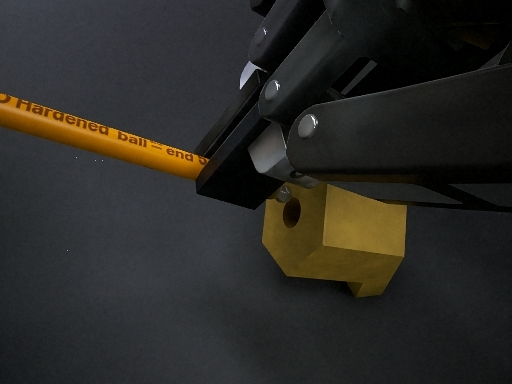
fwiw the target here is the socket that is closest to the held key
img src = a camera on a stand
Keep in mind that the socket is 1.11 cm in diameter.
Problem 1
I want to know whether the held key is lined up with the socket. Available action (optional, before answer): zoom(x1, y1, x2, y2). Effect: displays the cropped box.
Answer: zoom(220, 160, 340, 280)
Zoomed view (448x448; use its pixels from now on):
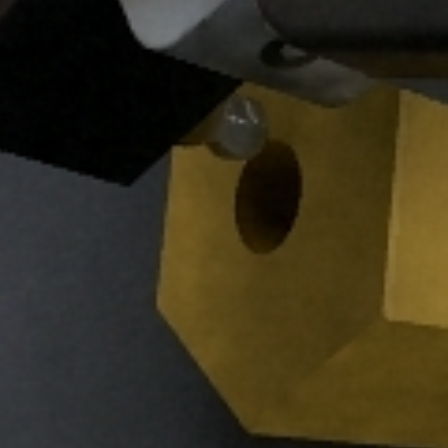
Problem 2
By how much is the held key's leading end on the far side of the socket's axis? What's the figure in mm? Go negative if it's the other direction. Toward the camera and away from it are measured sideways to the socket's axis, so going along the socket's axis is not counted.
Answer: 1.1
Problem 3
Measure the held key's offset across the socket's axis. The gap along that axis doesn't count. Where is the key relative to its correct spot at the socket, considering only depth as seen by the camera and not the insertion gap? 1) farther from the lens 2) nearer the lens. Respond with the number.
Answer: 1
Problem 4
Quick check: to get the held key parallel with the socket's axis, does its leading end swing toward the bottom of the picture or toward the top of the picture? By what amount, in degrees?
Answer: Up, 4°
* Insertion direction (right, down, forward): [0.87, 0.17, 0.47]
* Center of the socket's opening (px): (267, 196)
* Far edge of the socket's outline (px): (236, 189)
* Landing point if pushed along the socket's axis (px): (272, 136)
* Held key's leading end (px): (254, 133)
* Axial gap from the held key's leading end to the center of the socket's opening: 2.0 mm
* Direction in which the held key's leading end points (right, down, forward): [0.82, 0.24, 0.52]
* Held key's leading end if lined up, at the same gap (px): (249, 192)
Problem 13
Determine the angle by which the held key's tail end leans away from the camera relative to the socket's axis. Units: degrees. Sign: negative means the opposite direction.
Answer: -4
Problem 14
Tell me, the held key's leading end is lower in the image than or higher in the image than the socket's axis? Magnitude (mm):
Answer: Higher, 5.6 mm
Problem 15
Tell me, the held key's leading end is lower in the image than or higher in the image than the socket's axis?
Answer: Higher
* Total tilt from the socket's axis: 6°
